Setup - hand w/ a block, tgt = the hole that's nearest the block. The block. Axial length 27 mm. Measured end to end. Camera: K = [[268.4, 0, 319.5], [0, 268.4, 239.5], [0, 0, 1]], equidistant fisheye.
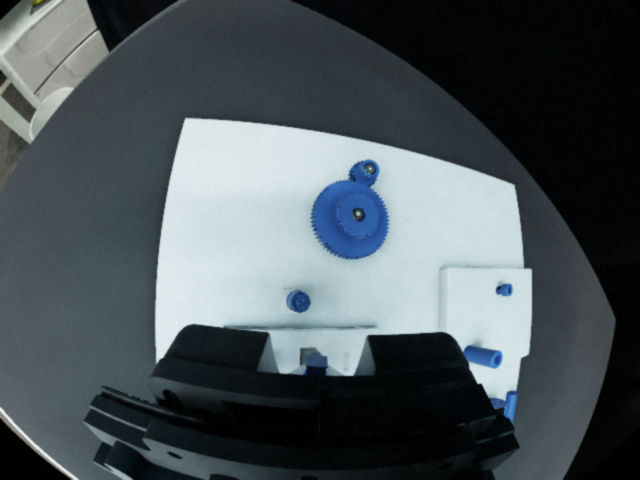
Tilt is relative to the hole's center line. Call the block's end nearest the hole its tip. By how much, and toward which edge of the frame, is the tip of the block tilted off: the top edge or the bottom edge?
7° toward the top edge

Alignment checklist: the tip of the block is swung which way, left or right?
right

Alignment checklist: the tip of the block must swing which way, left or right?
left

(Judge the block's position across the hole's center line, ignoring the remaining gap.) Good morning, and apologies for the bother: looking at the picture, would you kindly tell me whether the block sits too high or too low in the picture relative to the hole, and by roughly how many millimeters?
Too high, by 4 mm

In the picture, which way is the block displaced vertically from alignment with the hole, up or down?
Up
